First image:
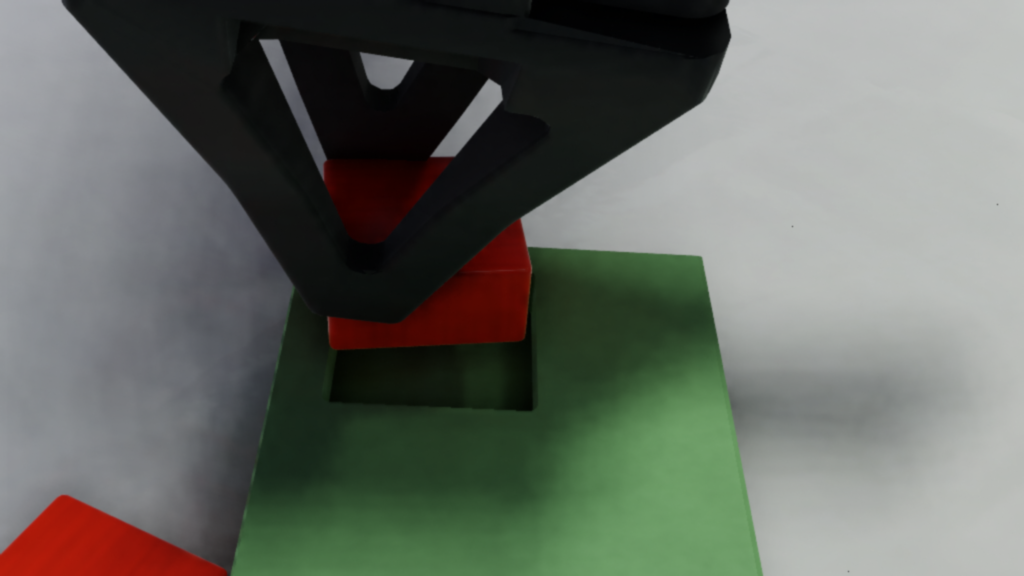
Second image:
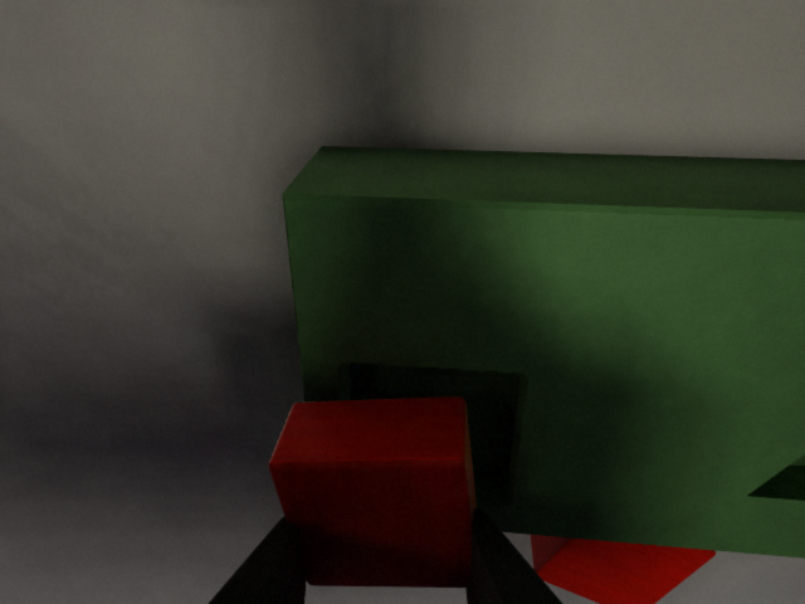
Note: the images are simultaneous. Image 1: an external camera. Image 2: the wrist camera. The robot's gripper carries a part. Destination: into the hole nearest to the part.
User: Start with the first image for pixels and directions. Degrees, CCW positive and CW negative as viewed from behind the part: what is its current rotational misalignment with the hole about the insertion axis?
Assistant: 7.7°

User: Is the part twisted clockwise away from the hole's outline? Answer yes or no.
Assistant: No

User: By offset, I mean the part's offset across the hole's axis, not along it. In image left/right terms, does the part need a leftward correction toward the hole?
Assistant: No

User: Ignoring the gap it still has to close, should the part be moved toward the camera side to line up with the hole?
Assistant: Yes

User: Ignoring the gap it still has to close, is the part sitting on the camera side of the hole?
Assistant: No
